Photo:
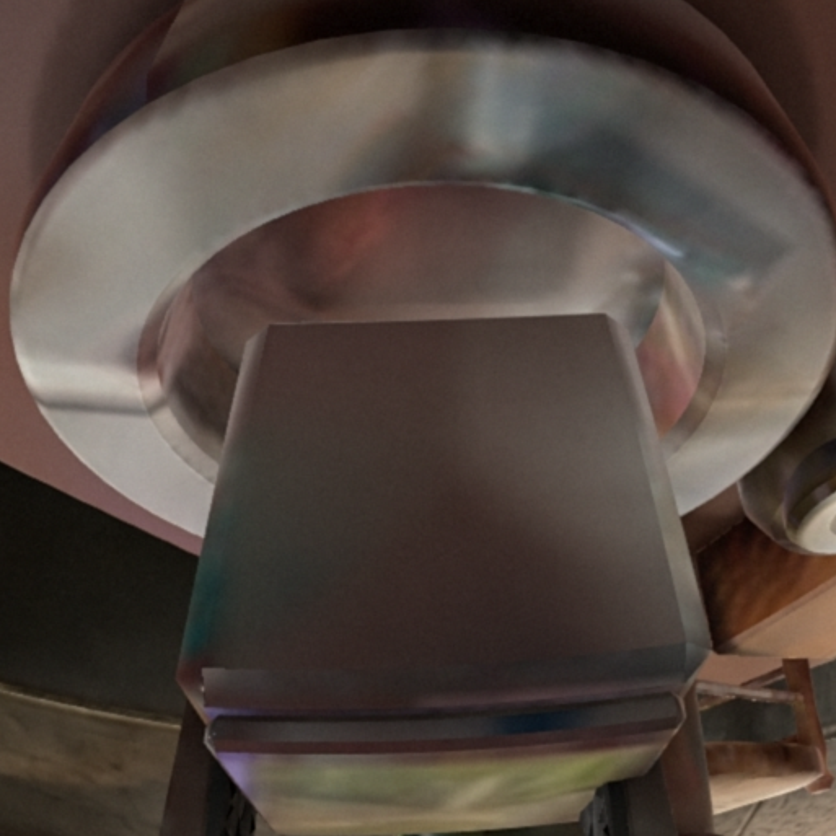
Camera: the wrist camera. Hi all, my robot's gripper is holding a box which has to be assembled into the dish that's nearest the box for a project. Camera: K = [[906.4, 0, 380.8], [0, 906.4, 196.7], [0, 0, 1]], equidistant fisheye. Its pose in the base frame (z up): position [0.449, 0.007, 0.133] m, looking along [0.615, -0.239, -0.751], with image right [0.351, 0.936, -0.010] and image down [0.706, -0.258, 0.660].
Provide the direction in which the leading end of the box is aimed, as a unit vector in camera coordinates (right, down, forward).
[-0.01, -0.64, 0.77]
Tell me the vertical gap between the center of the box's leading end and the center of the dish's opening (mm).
11.6
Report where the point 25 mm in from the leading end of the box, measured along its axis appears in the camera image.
[440, 565]
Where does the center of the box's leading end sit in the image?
[432, 435]
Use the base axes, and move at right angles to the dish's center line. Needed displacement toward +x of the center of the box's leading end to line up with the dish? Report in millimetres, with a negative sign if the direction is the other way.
7.8
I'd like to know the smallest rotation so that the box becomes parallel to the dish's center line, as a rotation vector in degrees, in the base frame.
[2, 1, 0]
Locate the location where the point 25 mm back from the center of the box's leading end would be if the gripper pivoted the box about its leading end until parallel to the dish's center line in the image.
[436, 567]
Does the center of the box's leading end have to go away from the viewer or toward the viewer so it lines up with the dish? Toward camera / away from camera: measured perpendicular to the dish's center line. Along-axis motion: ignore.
away
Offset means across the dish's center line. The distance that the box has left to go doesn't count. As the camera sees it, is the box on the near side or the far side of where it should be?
the near side
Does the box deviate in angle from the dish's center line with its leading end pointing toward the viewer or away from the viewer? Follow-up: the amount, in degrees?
2° away
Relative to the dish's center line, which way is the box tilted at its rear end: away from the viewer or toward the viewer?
toward
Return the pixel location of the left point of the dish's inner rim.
[148, 410]
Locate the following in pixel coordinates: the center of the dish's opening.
[432, 407]
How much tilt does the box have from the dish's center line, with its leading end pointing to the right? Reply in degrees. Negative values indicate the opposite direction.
-1
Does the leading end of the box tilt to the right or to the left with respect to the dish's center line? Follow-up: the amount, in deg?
1° left
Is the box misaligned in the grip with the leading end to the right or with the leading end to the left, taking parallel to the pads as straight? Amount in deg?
1° left
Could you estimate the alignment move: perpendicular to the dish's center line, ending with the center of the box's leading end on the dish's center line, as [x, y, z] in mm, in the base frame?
[7.8, -2.2, 0.0]
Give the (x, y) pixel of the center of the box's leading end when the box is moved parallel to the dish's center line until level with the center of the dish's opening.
[431, 380]
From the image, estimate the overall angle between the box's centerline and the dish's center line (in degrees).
2
